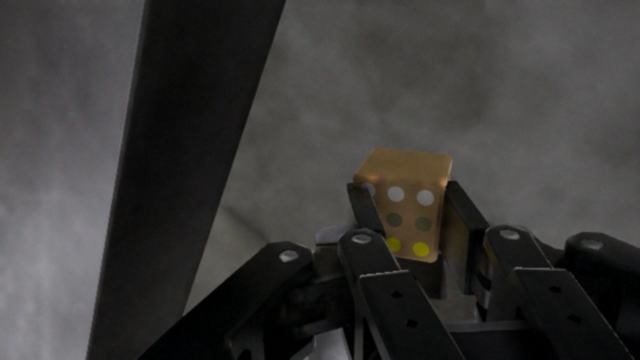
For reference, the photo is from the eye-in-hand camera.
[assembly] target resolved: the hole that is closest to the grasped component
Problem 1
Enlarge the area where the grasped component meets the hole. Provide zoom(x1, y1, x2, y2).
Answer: zoom(280, 100, 540, 360)
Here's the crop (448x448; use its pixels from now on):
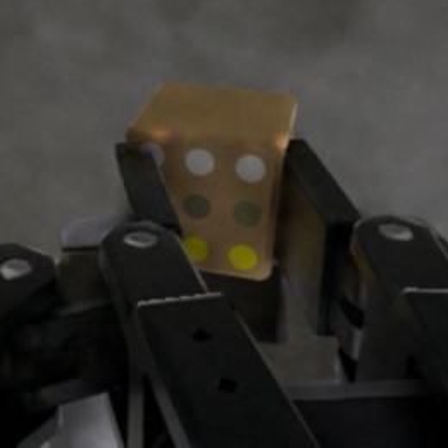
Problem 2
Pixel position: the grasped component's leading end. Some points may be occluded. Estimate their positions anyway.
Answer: (207, 237)
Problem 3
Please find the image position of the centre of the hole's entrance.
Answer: (212, 295)
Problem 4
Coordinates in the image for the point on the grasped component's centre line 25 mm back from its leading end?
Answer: (213, 128)
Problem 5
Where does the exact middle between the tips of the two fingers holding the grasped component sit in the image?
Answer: (205, 187)
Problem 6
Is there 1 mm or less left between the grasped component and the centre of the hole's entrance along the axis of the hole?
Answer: no
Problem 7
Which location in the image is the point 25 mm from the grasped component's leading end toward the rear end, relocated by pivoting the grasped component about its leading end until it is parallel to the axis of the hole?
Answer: (214, 127)
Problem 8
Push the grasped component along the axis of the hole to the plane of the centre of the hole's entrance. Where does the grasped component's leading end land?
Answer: (203, 300)
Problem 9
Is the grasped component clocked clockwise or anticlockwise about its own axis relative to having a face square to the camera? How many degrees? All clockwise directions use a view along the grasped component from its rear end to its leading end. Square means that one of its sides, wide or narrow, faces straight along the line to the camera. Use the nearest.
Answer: clockwise, 9°
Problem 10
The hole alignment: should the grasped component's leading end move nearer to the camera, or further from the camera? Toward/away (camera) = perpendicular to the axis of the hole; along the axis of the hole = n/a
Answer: further
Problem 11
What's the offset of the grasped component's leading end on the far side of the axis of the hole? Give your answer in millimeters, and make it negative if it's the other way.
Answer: -2.3
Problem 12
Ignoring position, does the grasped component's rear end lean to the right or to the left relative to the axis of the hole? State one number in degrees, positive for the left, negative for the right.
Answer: 0
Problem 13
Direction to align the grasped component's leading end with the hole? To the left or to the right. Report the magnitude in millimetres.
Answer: right, 1.8 mm
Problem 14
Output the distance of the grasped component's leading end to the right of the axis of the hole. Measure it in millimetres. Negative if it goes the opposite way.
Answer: -1.8
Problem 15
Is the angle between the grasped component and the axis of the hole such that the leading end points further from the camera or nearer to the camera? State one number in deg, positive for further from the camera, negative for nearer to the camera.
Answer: +1
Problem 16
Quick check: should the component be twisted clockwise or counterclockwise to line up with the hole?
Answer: counterclockwise
